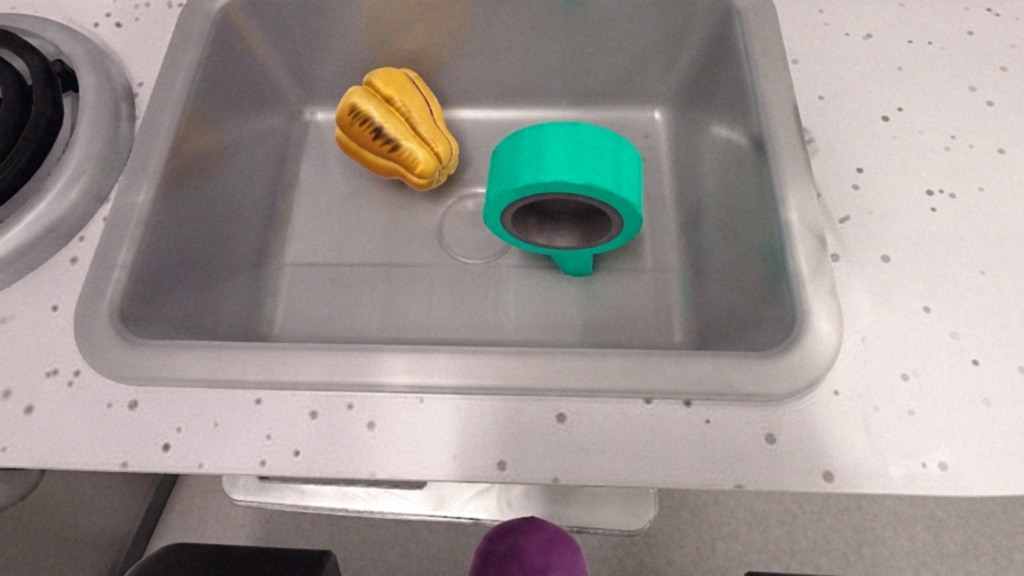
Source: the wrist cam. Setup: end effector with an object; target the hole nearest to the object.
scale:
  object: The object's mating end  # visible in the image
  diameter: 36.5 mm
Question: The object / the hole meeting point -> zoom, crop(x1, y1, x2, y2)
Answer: crop(340, 36, 880, 576)
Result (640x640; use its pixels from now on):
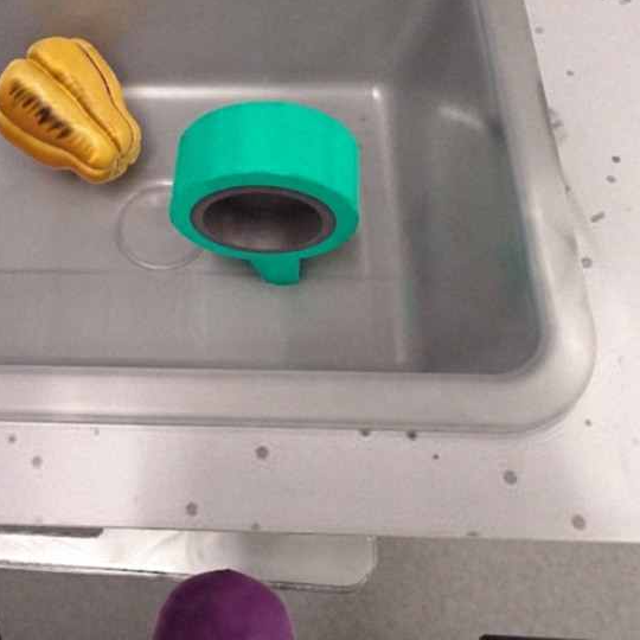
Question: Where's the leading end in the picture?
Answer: (228, 568)
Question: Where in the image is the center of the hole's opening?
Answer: (261, 223)
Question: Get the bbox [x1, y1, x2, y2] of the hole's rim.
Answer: [201, 192, 323, 249]
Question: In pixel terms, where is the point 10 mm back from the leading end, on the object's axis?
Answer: (226, 611)
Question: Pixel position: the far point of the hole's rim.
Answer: (259, 248)
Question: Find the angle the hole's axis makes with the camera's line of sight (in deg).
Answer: 63 degrees
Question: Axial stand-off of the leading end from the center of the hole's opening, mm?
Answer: 102 mm
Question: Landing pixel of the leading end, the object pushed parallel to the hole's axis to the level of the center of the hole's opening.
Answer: (255, 222)
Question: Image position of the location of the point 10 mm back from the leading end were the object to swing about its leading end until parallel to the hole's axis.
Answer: (225, 611)
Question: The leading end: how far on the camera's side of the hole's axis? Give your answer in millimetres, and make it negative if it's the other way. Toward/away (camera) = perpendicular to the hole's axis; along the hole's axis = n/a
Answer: 1
